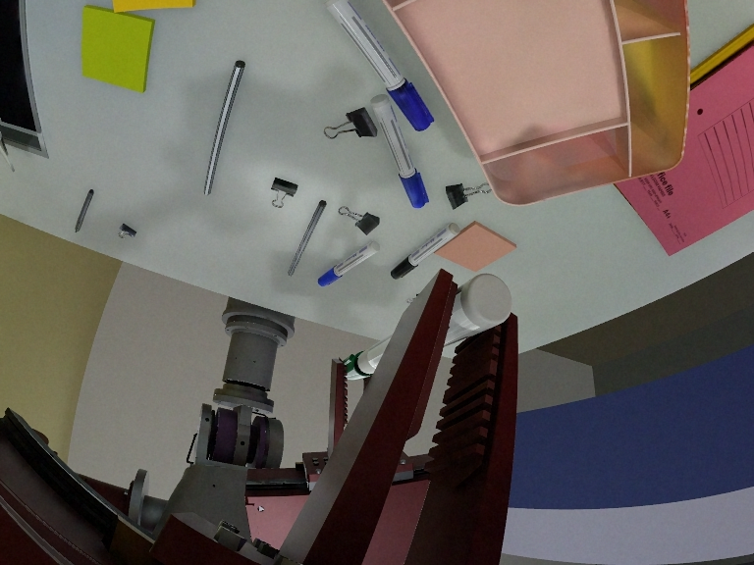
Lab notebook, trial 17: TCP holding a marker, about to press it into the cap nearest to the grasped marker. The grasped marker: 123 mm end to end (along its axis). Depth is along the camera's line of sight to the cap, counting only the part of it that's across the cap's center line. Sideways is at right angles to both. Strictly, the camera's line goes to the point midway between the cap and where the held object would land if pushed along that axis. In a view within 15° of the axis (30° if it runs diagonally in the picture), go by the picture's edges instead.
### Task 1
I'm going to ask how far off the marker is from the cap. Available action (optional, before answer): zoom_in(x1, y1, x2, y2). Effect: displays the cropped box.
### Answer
zoom_in(290, 320, 390, 420)
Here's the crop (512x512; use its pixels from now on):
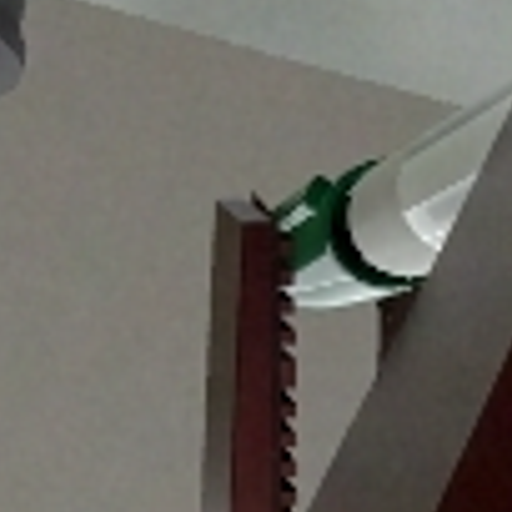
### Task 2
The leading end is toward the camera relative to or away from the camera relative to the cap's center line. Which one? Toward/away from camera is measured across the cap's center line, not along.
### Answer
Toward
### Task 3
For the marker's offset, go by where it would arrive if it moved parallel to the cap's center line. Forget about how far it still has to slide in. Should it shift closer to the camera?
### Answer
No
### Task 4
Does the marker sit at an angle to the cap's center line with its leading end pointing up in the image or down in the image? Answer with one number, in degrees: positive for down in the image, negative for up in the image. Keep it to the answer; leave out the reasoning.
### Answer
-1
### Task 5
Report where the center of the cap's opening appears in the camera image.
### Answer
(390, 223)
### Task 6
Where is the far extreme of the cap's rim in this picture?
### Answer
(440, 195)
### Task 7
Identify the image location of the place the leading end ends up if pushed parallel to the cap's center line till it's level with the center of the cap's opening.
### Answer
(377, 233)
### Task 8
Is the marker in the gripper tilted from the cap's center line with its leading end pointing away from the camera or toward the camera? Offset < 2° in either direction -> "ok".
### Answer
ok
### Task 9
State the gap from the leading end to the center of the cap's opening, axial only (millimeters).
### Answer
13.2 mm
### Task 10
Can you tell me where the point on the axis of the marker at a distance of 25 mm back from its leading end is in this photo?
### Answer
(467, 187)
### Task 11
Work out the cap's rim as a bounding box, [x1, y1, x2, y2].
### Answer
[330, 164, 448, 283]
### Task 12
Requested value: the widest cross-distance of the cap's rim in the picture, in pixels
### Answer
121 px
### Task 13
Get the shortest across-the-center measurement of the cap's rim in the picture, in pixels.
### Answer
114 px
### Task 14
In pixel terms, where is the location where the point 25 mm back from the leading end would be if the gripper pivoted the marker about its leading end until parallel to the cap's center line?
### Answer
(470, 182)
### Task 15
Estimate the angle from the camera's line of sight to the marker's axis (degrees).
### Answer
16°
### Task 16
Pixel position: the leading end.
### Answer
(405, 218)
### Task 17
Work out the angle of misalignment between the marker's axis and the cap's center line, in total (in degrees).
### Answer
1°
